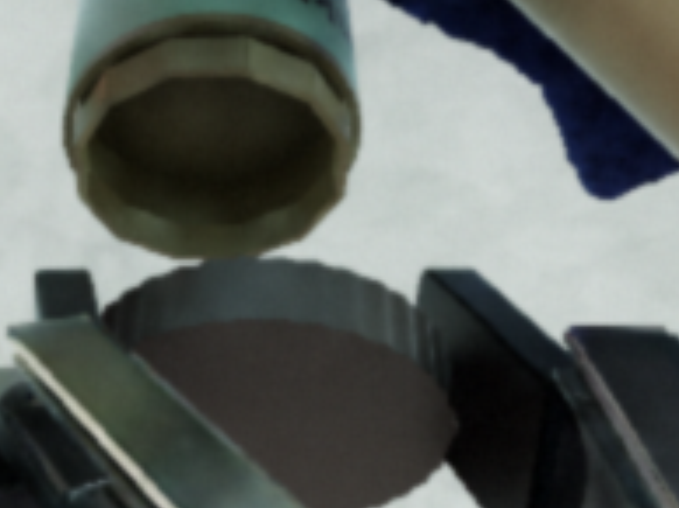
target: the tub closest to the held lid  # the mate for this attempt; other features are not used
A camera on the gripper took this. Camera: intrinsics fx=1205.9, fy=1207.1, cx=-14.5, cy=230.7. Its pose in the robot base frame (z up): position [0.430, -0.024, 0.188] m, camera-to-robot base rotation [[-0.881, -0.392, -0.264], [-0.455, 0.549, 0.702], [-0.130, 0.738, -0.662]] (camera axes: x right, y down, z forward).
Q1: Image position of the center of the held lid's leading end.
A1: (258, 372)
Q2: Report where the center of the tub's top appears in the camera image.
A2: (208, 173)
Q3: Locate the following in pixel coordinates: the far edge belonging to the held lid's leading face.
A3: (256, 467)
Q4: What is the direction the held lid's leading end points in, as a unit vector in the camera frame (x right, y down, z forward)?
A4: [0.14, -0.74, 0.66]
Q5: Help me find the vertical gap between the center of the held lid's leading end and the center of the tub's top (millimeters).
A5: 35
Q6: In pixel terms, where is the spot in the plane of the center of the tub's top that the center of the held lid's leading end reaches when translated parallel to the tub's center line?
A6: (254, 189)
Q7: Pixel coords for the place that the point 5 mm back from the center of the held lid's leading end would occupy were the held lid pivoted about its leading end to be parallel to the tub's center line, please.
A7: (259, 403)
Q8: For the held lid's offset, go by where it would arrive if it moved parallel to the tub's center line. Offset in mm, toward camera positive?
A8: -3 mm
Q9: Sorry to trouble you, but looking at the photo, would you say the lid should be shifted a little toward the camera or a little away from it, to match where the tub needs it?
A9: toward
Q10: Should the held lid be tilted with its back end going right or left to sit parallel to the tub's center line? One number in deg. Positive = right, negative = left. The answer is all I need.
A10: 0.6
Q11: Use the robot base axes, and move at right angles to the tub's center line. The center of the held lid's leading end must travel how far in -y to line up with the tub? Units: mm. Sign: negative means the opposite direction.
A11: -1
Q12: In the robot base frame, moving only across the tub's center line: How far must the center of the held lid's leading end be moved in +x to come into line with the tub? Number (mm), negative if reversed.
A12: 8
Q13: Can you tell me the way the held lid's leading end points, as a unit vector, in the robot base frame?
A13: [-0.01, -0.01, -1.00]
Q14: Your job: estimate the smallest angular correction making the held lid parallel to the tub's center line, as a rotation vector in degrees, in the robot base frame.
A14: [0, 0, 0]
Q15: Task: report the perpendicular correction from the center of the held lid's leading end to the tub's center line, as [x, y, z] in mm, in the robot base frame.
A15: [7.7, 1.3, 0.0]
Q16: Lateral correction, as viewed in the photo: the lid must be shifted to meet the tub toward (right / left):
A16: Left
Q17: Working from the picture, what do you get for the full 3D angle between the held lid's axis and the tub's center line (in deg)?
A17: 0.6
